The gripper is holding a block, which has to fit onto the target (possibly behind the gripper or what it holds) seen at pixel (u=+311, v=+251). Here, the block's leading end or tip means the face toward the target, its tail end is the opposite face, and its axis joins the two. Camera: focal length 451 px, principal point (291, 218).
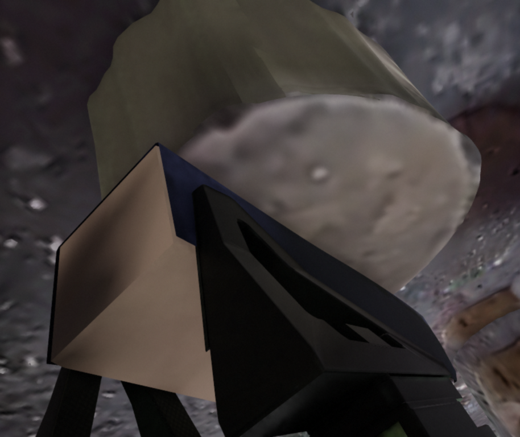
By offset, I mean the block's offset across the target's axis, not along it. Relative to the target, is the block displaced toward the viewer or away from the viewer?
Away from the viewer
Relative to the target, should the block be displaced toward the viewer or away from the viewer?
Toward the viewer
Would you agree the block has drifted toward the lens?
No
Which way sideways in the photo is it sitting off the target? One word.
left
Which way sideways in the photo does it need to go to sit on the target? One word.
right
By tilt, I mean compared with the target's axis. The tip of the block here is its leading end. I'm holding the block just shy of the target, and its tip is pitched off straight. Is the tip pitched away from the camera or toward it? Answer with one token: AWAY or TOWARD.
AWAY
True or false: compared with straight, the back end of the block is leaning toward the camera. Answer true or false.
true
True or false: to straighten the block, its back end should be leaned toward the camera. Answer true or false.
false
